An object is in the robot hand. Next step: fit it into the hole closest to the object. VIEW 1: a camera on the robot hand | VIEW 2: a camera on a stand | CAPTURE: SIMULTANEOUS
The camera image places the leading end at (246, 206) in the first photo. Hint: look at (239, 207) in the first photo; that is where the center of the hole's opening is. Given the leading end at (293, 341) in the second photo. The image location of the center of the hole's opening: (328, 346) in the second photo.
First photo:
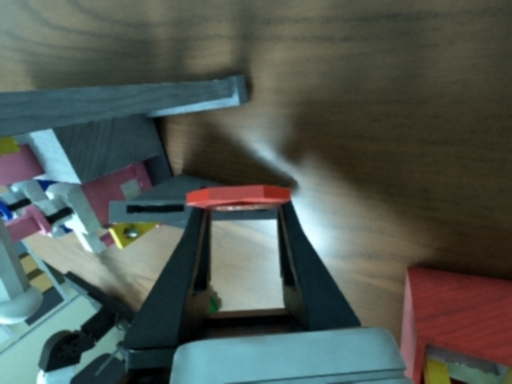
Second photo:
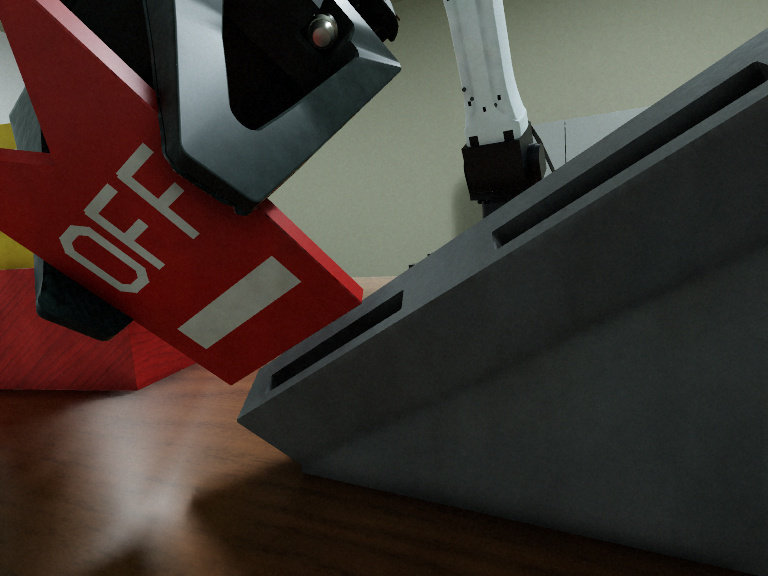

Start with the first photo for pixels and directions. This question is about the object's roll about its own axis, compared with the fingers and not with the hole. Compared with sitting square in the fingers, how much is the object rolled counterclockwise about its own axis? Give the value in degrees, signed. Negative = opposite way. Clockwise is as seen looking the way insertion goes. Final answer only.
+1
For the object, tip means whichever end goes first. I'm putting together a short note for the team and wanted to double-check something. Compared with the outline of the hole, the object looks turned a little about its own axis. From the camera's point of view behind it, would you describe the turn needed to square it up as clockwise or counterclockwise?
Clockwise
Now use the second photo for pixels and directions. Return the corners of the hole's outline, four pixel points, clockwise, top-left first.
(272, 374), (403, 289), (401, 309), (263, 395)
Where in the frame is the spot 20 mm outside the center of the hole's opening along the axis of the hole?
(263, 291)
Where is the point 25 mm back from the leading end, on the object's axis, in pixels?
(205, 272)
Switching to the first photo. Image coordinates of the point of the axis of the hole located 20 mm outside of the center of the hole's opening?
(238, 207)
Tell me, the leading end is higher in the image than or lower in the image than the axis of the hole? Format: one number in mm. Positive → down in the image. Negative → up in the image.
-0.6
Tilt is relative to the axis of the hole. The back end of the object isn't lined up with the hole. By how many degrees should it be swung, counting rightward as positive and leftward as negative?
+3°
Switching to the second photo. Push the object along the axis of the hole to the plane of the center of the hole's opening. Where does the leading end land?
(312, 357)
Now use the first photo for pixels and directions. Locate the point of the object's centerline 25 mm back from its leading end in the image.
(244, 204)
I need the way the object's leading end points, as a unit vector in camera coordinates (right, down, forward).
[-0.01, 0.12, 0.99]
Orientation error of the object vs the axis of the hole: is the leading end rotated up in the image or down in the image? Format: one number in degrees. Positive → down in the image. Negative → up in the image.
+3
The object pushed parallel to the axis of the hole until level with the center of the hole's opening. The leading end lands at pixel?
(245, 206)
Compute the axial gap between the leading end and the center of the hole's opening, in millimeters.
6.4
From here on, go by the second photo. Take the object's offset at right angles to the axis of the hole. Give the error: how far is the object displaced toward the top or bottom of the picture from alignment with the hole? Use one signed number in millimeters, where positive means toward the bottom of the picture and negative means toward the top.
+4.3 mm
